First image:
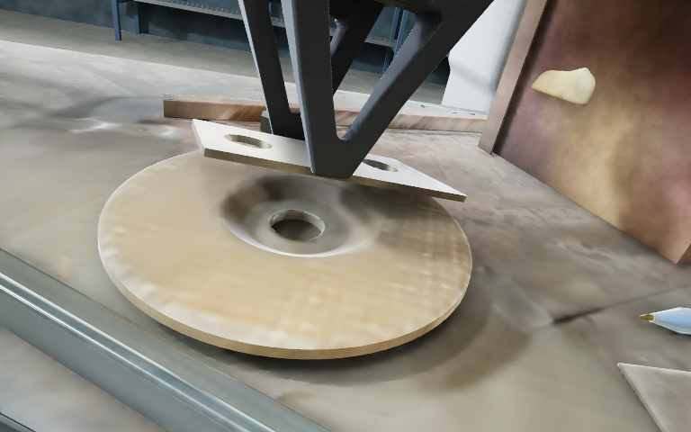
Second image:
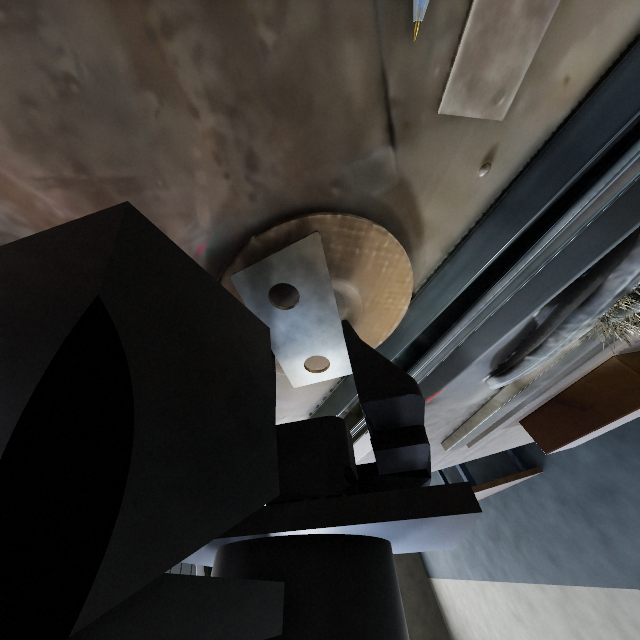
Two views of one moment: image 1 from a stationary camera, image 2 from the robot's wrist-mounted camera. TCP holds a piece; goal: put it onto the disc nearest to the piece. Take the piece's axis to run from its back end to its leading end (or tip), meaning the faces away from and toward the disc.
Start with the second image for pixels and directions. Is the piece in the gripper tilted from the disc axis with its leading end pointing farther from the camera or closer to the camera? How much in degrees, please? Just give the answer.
farther, 8 degrees

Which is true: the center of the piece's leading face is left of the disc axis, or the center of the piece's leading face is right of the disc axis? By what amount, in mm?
left, 13 mm

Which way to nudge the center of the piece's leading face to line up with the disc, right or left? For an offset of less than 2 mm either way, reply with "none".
right

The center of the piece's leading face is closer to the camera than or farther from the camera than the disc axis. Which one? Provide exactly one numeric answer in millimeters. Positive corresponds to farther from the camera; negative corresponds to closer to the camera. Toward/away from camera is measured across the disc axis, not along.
-12
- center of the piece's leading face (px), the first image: (328, 164)
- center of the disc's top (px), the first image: (300, 209)
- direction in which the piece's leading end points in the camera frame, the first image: [-0.26, 0.91, 0.31]
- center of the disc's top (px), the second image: (320, 317)
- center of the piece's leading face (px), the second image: (303, 325)
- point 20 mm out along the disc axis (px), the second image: (326, 337)
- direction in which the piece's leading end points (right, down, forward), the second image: [-0.04, -0.61, 0.80]
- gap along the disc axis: 16 mm
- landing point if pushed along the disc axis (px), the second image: (299, 310)
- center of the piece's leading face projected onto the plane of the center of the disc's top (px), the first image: (323, 196)

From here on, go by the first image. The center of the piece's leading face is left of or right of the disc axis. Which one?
right

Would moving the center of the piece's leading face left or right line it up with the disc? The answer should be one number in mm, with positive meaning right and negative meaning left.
-9
